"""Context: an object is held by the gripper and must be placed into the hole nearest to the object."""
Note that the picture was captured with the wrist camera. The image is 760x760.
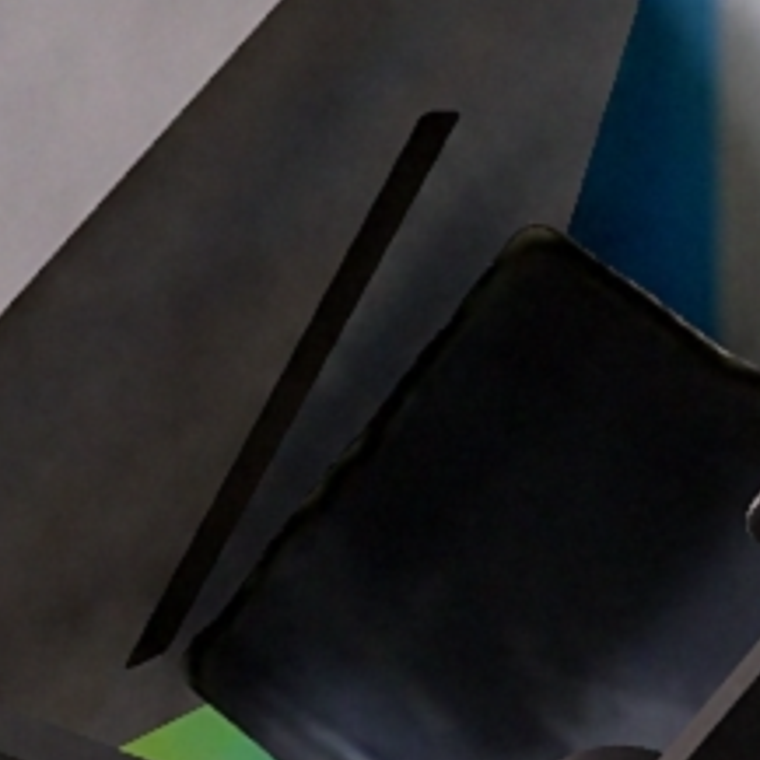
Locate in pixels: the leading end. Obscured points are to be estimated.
[336, 448]
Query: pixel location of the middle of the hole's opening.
[282, 406]
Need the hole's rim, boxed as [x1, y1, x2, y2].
[120, 110, 464, 673]
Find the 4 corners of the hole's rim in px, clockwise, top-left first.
[423, 110], [464, 110], [166, 653], [120, 673]
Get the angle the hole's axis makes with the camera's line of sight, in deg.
68°
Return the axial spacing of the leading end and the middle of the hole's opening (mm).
4 mm
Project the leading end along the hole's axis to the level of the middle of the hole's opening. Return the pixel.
[297, 417]
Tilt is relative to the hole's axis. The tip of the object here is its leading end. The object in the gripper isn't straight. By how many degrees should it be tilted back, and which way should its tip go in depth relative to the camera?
21°, tip away from the camera
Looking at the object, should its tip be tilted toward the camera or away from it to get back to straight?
away
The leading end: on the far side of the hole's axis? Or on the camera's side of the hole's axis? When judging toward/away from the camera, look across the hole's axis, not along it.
Far side
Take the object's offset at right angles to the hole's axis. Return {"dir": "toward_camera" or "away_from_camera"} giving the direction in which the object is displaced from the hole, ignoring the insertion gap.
{"dir": "away_from_camera"}
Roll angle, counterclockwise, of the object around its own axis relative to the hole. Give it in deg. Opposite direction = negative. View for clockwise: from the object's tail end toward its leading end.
-9
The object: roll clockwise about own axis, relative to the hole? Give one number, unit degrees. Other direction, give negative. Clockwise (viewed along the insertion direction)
+9
